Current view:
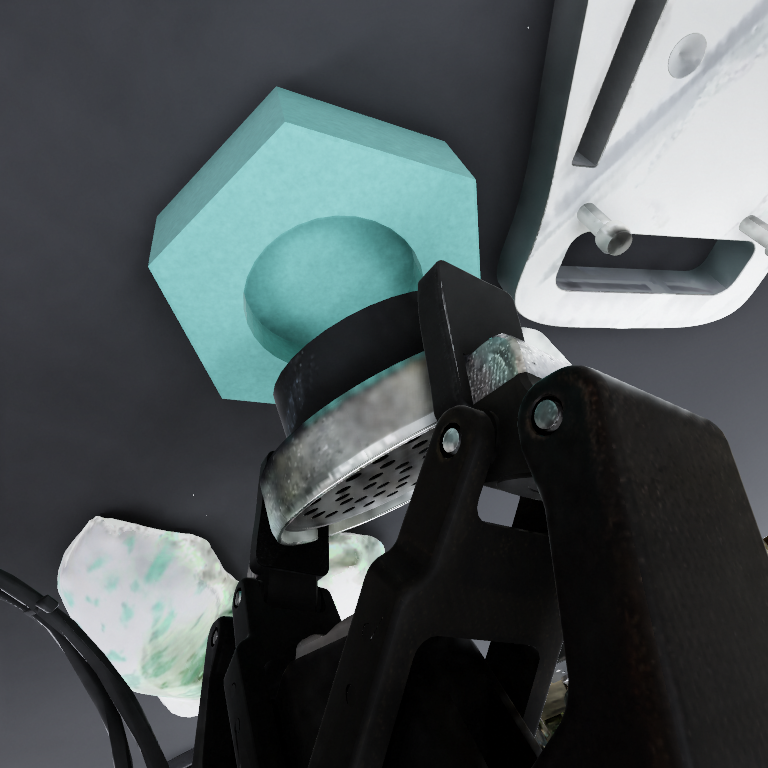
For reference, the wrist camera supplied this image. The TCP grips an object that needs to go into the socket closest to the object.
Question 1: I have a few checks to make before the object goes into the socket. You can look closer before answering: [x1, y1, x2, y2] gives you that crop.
[120, 90, 560, 530]
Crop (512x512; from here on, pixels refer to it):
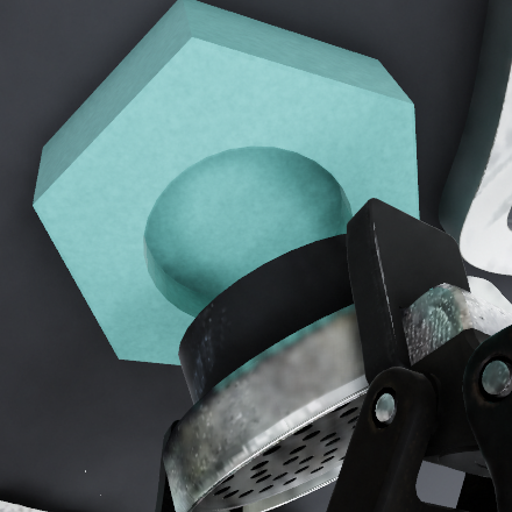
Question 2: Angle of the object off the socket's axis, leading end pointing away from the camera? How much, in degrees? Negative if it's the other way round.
-25
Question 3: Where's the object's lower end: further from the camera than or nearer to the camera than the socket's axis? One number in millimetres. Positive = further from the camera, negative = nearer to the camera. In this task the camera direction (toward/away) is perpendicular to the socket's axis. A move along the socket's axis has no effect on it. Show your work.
Leading end at (293, 310), socket at (251, 246)
Gap along the axis ≈ 46.4 mm
Pushed straight in, it lands at (262, 212)
Its miss has a component of 28.8 px nearer to the camera
Scale that way ≈ 2.72 px/mm
Offset = 28.8 / 2.72 = 10.6 mm
Answer: -10.6
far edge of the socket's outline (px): (274, 321)
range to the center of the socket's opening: 20.2 cm
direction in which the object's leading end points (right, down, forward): [-0.45, -0.83, 0.33]
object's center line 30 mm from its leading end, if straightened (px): (320, 398)
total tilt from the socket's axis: 27 degrees
